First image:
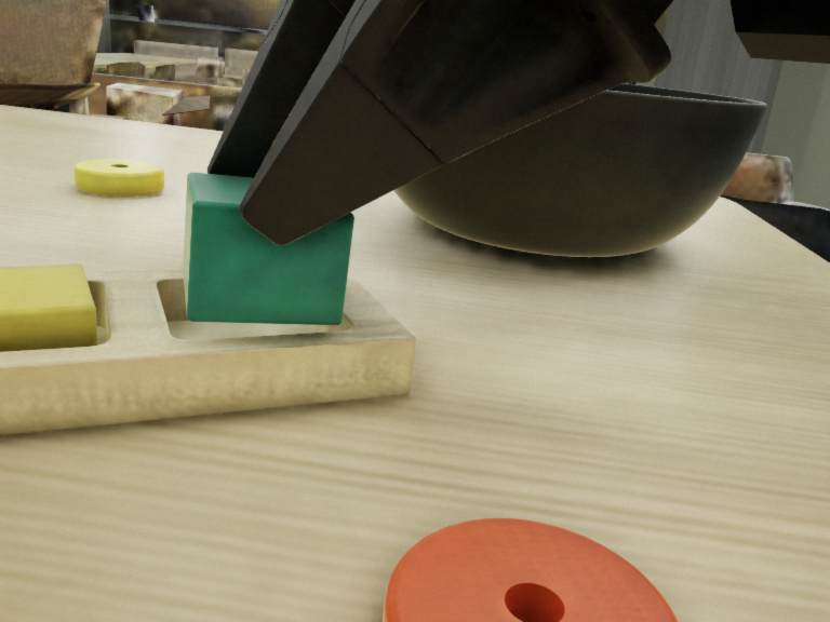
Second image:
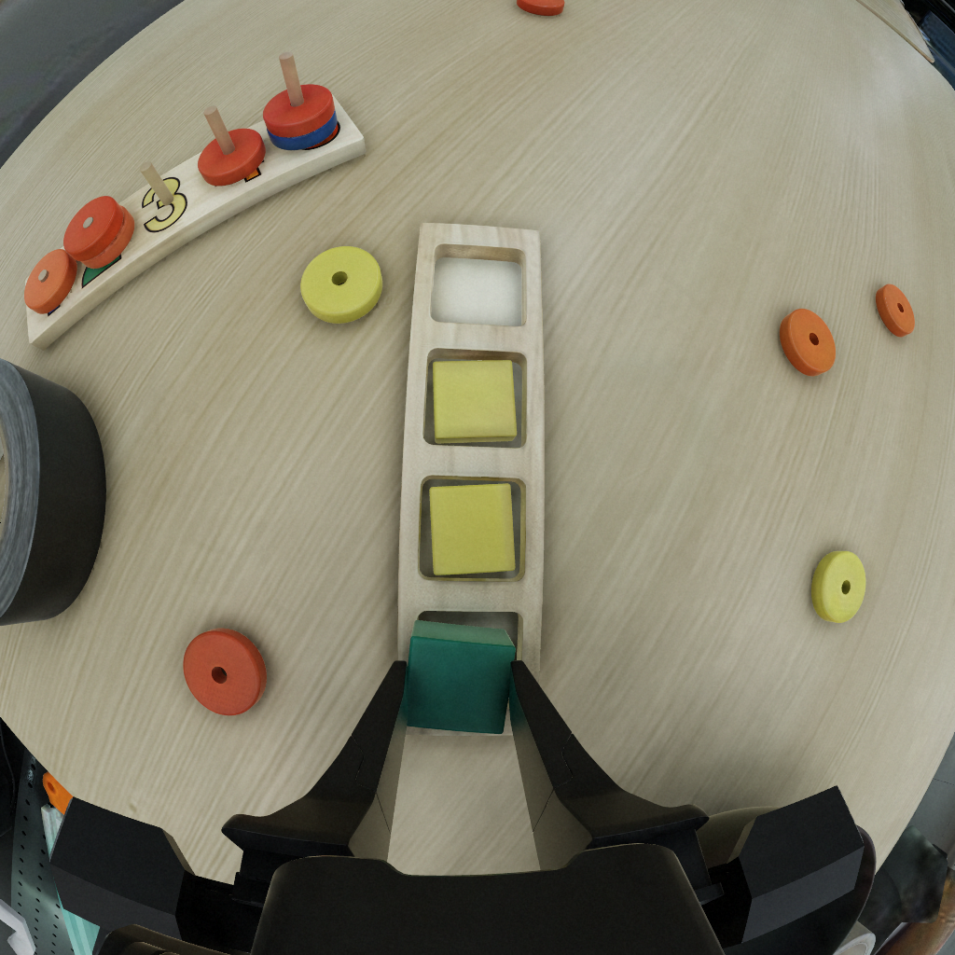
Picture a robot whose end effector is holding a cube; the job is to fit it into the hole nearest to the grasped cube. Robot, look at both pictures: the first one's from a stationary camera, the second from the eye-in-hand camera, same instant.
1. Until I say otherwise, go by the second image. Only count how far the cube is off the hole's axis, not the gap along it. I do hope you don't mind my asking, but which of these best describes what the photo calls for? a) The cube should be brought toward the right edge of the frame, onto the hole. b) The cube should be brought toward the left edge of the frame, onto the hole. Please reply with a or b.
a
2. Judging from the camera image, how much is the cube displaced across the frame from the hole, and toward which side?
5 mm toward the left
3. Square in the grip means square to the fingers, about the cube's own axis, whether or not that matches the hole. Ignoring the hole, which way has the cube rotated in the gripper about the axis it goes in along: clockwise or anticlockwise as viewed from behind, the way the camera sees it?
clockwise
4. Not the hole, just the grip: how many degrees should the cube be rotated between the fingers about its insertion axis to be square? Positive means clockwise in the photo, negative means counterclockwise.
-6.4°
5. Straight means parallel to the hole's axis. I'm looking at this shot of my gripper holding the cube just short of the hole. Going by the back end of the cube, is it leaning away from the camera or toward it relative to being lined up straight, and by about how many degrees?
Away from the camera, 2.9°
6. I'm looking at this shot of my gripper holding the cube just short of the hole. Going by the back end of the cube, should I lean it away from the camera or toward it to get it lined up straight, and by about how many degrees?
Toward the camera, 2.9°
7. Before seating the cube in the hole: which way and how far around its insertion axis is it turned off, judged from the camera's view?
clockwise 5.2°
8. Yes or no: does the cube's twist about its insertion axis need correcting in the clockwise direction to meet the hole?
No
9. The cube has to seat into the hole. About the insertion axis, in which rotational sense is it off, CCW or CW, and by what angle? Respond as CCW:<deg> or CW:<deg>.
CW:5.2
